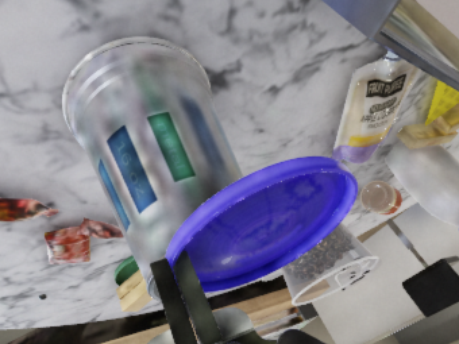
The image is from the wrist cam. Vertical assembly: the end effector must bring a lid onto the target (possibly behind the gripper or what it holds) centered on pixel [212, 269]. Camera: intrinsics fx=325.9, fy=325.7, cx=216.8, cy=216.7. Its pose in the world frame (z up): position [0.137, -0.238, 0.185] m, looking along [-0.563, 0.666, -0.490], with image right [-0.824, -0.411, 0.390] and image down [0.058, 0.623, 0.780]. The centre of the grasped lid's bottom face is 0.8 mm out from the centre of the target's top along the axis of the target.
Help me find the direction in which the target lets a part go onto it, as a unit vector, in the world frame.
[0.00, 0.00, -1.00]
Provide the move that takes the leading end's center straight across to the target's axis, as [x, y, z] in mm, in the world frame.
[8.3, 33.3, 0.0]
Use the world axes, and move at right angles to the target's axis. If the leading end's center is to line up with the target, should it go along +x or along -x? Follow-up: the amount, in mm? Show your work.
Move right ≈ -27.9 mm, along [-0.76, -0.65, 0.00]
Move to the far side ≈ 20.0 mm, along [-0.65, 0.76, 0.00]
x: -27.9 × -0.76 + 20.0 × -0.65 = 8.2 mm
Answer: +x, 8.2 mm
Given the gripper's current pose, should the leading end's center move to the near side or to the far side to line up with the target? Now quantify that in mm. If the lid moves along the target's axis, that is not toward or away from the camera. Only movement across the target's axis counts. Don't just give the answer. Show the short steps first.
Leading end at [259, 229], target at [212, 269]
Gap along the axis ≈ 0.8 mm
Pushed straight on, it lands at [258, 228]
Its miss has a component of 16.6 px to the near side
Scale that way ≈ 0.83 px/mm
Offset = 16.6 / 0.83 = 20.0 mm
Answer: Far side, 20.0 mm
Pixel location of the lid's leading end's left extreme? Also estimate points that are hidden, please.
[170, 274]
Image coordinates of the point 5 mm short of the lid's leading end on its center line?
[264, 238]
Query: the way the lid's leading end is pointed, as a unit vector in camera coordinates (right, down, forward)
[-0.39, -0.78, 0.49]
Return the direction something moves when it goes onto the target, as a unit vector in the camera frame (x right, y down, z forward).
[-0.39, -0.78, 0.49]
